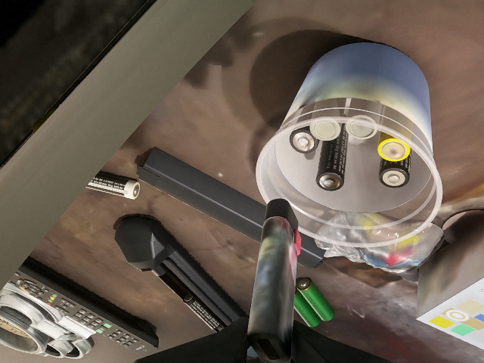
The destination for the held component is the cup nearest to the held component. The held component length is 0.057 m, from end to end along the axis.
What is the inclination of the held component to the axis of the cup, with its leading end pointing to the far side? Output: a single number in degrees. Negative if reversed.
8
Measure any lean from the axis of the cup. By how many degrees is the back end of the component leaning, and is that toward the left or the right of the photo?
9°, toward the right.
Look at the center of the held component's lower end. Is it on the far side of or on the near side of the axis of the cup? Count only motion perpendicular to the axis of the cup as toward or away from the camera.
near side
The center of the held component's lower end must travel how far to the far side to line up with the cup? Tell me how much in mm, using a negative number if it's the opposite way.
17.5
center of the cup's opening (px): (343, 191)
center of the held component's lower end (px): (282, 213)
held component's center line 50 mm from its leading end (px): (270, 328)
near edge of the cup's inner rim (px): (364, 126)
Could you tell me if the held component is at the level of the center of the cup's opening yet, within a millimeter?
no
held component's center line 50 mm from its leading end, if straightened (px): (244, 334)
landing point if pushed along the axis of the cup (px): (302, 151)
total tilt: 12°
